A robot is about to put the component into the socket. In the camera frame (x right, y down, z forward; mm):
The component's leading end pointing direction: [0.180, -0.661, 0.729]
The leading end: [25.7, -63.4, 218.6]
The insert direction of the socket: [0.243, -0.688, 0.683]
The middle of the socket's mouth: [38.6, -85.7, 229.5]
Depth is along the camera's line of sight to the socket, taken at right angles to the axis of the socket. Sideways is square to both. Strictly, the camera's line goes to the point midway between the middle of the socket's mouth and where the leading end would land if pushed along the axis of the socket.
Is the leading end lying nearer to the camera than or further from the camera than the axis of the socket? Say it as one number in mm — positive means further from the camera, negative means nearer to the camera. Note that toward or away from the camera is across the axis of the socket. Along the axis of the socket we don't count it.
9
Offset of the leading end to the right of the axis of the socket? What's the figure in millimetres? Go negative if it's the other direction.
-5
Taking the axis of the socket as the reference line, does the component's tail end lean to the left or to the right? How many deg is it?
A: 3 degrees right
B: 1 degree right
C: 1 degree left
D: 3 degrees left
A
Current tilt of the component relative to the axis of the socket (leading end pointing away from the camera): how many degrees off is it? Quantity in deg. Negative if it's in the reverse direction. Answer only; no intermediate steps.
4
